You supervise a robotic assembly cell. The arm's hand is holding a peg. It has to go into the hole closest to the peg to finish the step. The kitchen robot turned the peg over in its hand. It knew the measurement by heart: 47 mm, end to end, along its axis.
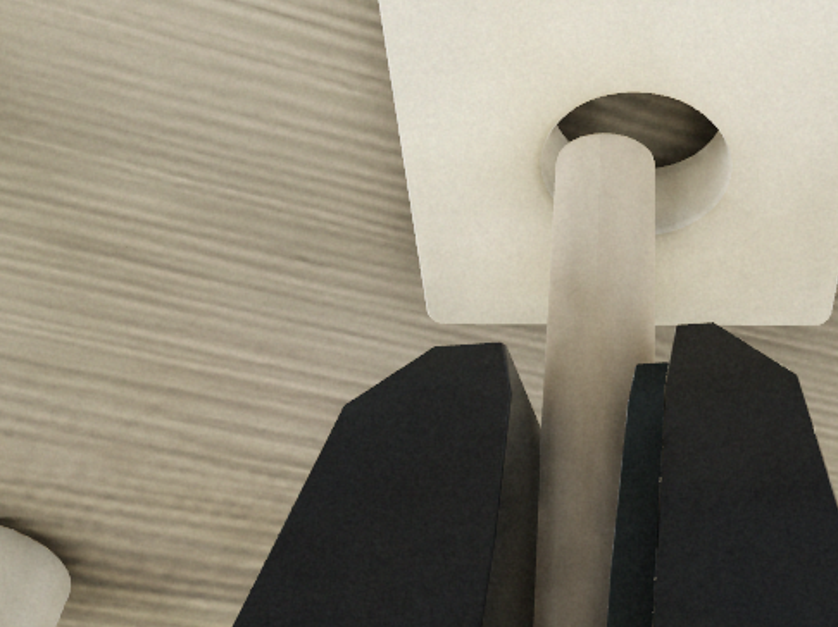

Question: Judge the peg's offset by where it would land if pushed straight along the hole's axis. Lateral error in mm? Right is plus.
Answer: -2.9 mm
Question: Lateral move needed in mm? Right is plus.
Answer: 2.9 mm
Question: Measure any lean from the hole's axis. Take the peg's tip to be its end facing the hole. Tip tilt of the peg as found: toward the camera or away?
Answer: As found, the tip is tilted 15.0° toward the camera.
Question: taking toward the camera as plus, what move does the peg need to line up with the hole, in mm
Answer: -2.7 mm
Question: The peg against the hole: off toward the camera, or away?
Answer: toward the camera
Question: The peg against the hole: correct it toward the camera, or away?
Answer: away
